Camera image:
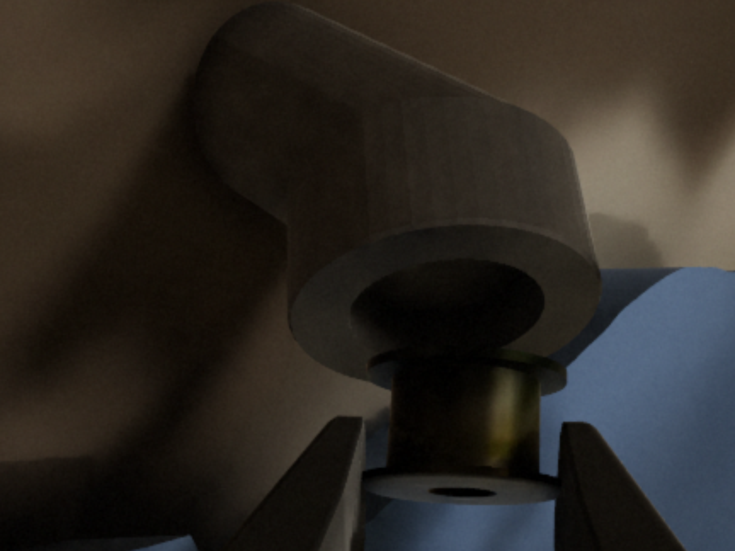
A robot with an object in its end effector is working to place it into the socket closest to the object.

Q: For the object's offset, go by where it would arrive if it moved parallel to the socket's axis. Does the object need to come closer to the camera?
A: No.
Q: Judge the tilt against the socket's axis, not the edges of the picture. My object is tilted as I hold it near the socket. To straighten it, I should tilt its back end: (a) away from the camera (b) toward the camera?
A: b
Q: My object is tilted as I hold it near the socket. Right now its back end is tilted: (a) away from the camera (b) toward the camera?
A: a
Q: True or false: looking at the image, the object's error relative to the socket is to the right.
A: True
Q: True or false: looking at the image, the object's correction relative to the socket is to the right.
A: False
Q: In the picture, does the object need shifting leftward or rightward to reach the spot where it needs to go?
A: It needs shifting leftward.
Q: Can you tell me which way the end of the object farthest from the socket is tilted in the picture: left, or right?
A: Left
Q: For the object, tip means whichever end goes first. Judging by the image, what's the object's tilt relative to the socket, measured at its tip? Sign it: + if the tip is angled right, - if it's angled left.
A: 9°
